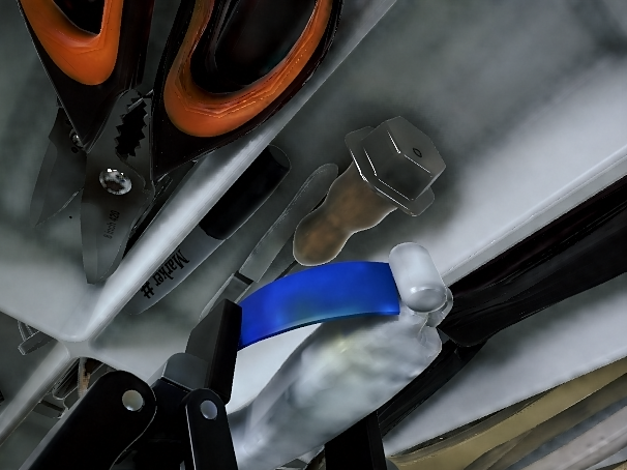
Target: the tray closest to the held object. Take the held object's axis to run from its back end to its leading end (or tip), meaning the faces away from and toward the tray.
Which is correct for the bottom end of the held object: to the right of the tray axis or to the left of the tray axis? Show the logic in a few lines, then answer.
Leading end at [276, 360], tray at [313, 254]
Gap along the axis ≈ 38.7 mm
Pushed straight in, it lands at [286, 289]
Its miss has a component of 22.6 px to the left
Scale that way ≈ 2.32 px/mm
Offset = 22.6 / 2.32 = 9.7 mm
Answer: left
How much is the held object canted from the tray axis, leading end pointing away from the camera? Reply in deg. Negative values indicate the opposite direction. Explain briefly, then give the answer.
If it were straight, the held object would be seen about 53° from end-on
It's seen about 47° from end-on
Its back end leans 53 - 47 = 6° nearer to the camera, so its leading end points further from the camera
Answer: +6
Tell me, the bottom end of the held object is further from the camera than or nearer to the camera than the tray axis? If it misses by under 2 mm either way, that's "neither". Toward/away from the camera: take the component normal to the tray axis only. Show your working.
Leading end at [276, 360], tray at [313, 254]
Gap along the axis ≈ 38.7 mm
Pushed straight in, it lands at [286, 289]
Its miss has a component of 37.2 px further from the camera
Scale that way ≈ 1.74 px/mm
Offset = 37.2 / 1.74 = 21.4 mm
Answer: further
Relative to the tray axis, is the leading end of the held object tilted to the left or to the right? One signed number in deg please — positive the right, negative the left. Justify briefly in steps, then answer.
Leading end at [276, 360]
20 mm back along its center line: [275, 404]
If it were straight, that would be at [269, 408]
The difference has a component of 5.7 px to the right
At about 2.95 px/mm, that's 5.7 / 2.95 = 1.9 mm
Its back end leans asin(1.9 / 20) = 5° that way, so its leading end points to the left
Answer: -5
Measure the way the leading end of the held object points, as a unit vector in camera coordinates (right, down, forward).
[-0.02, -0.53, 0.85]
